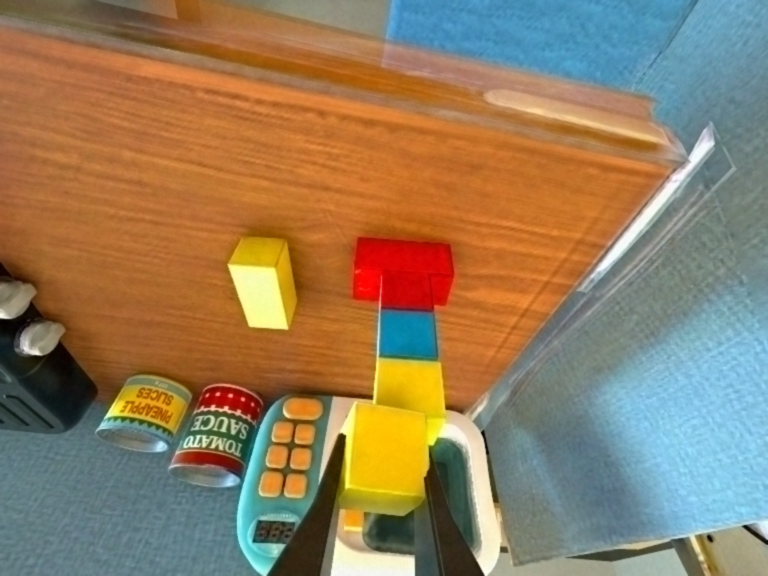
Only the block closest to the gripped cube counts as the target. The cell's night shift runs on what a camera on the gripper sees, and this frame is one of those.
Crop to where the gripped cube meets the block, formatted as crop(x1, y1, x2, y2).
crop(260, 310, 480, 530)
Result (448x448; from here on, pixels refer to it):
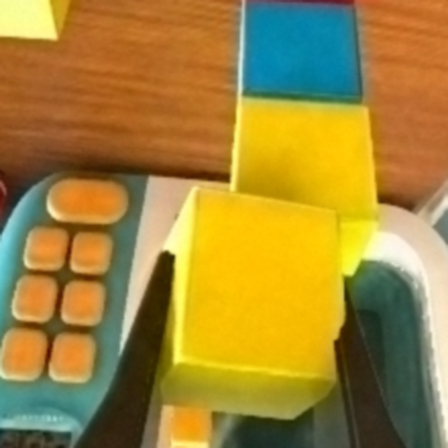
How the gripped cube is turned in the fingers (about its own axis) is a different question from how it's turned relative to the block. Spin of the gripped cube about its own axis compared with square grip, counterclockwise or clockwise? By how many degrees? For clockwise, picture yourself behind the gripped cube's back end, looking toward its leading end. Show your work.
Across its leading end, its midline runs from (177, 215) to (316, 238)
Square in the fingers, that would run from (175, 222) to (319, 232)
So it's rolled about 12° clockwise
Answer: 12° clockwise
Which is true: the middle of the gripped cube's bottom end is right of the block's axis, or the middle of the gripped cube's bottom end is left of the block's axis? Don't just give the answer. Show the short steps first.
Leading end at (247, 227), block at (298, 247)
Gap along the axis ≈ 3.3 mm
Pushed straight on, it lands at (248, 211)
Its miss has a component of 50.1 px left
Scale that way ≈ 4.71 px/mm
Offset = 50.1 / 4.71 = 10.6 mm
Answer: Left
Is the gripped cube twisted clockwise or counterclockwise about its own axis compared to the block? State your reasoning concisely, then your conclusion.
Across its leading end, its midline runs from (177, 215) to (316, 238)
Matched to the block, that would run from (175, 222) to (319, 232)
So it's rolled about 12° clockwise
Answer: Clockwise
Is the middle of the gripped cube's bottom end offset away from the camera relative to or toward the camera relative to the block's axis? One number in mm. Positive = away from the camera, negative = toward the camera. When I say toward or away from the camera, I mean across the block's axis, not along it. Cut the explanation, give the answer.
-17.0
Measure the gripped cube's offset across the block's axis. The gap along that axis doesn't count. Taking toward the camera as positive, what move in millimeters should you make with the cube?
-17.0 mm
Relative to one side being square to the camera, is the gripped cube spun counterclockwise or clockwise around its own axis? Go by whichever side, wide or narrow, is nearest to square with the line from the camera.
Clockwise
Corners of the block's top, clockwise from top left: (231, 213), (381, 223), (356, 277), (225, 268)
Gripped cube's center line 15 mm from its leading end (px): (244, 306)
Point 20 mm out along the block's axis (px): (299, 346)
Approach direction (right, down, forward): [0.04, -0.71, 0.71]
